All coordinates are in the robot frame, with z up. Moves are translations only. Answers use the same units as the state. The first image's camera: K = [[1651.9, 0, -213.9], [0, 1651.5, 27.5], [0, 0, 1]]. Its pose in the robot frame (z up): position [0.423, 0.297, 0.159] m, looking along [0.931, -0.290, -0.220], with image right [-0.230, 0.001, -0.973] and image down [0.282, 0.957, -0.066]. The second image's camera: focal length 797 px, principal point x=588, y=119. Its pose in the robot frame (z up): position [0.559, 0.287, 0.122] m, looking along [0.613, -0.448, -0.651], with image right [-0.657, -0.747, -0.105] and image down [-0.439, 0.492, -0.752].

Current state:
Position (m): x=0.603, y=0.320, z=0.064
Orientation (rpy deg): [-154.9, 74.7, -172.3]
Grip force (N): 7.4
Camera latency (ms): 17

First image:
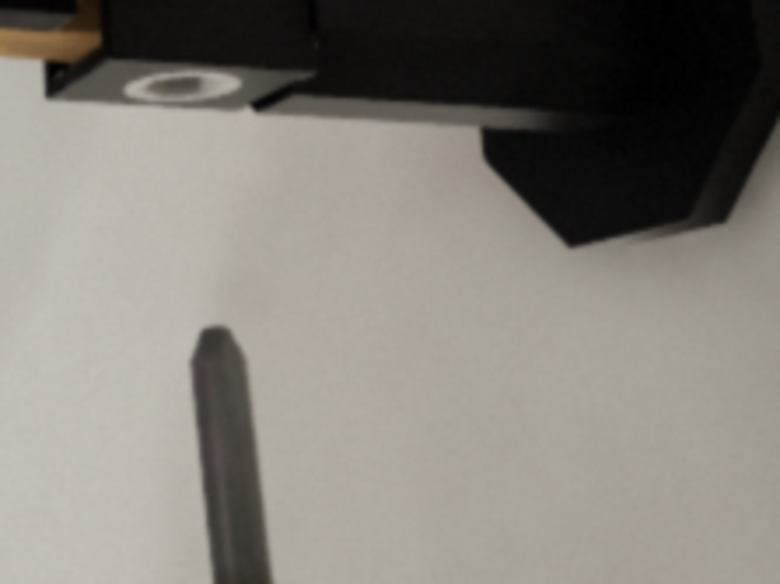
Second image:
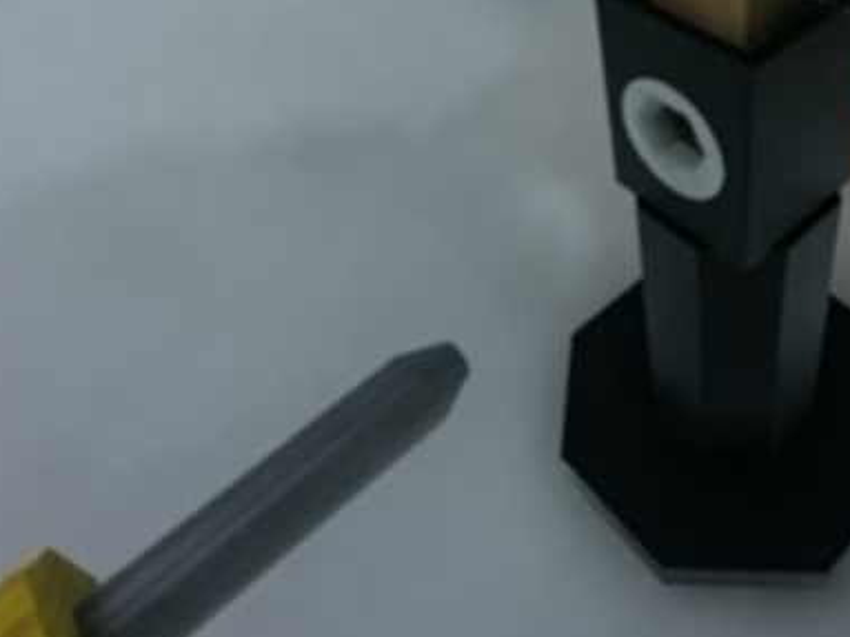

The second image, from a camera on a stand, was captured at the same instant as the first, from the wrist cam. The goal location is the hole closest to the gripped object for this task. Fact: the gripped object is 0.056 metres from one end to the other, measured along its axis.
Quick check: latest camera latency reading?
17 ms
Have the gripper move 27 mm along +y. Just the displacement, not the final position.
x=0.000, y=0.027, z=0.000
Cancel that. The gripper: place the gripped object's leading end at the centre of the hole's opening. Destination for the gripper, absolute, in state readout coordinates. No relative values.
x=0.609, y=0.290, z=0.063
